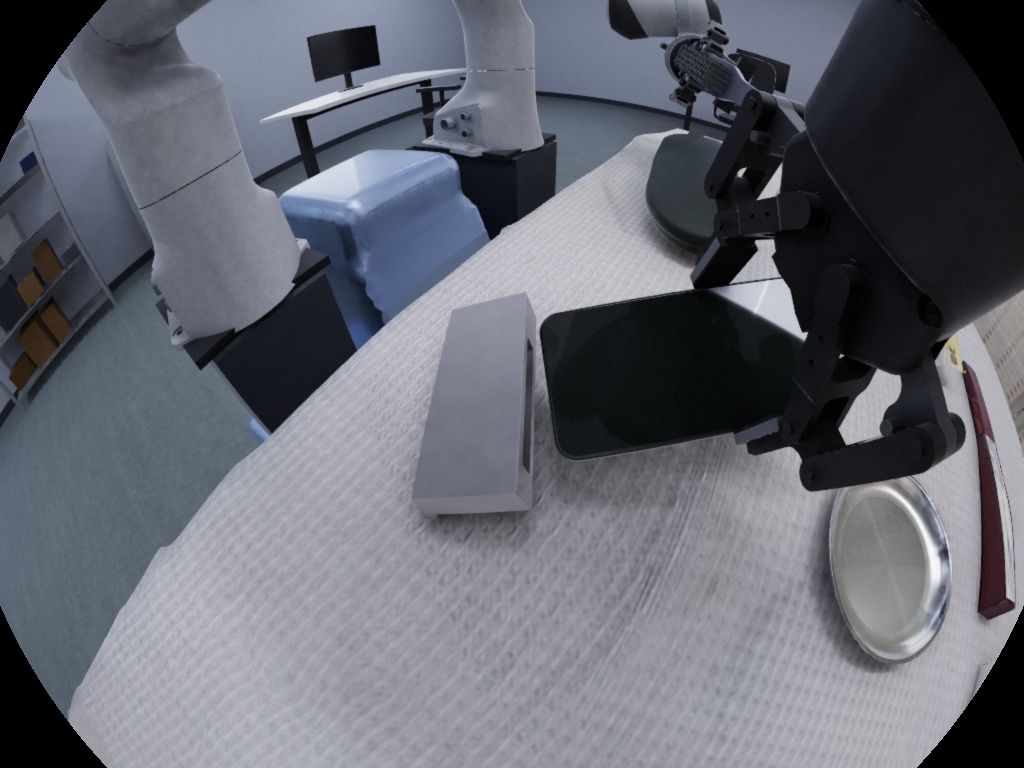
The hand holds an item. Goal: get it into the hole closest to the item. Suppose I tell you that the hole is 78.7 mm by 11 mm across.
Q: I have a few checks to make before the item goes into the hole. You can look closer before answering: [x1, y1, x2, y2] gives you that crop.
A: [430, 130, 930, 630]
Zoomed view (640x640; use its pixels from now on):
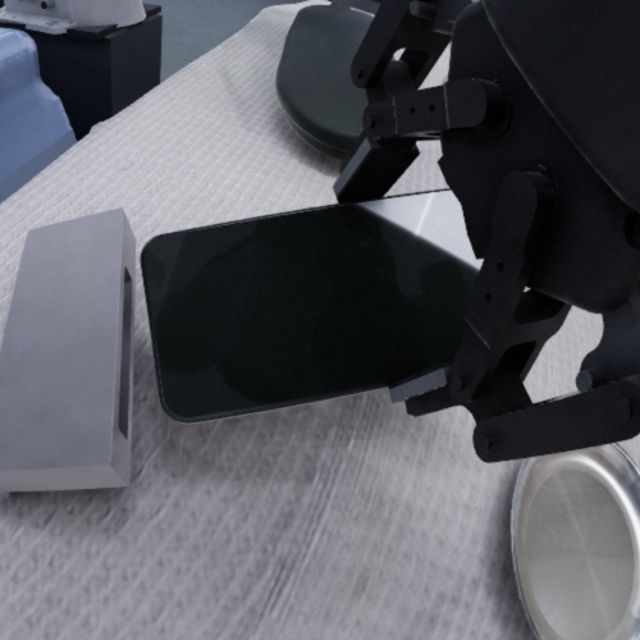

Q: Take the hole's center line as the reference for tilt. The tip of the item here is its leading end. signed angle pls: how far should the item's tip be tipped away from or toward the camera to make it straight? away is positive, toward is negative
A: +6°

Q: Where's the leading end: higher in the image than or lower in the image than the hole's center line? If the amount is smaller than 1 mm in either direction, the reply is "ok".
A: higher

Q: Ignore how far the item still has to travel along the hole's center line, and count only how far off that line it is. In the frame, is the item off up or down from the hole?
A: up

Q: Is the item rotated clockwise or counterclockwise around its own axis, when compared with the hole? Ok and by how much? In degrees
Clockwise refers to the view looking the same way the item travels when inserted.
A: 22 degrees counterclockwise

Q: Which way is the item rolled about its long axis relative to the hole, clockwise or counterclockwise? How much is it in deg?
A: 22 degrees counterclockwise

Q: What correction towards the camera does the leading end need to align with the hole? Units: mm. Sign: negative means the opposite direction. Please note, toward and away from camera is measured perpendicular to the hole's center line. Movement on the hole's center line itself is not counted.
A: -2.9

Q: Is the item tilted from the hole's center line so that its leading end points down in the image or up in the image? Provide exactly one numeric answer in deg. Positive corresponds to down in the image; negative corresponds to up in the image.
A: 0

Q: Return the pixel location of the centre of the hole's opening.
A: (126, 343)

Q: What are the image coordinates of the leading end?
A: (150, 329)

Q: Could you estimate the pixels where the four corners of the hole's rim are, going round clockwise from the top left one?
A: (124, 263), (132, 280), (127, 441), (118, 427)

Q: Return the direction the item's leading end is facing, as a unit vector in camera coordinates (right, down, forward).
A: [-0.97, 0.17, 0.18]

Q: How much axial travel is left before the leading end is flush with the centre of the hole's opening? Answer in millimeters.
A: 11.1 mm

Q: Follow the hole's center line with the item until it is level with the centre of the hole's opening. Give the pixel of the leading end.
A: (122, 333)

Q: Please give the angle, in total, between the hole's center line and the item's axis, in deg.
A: 6
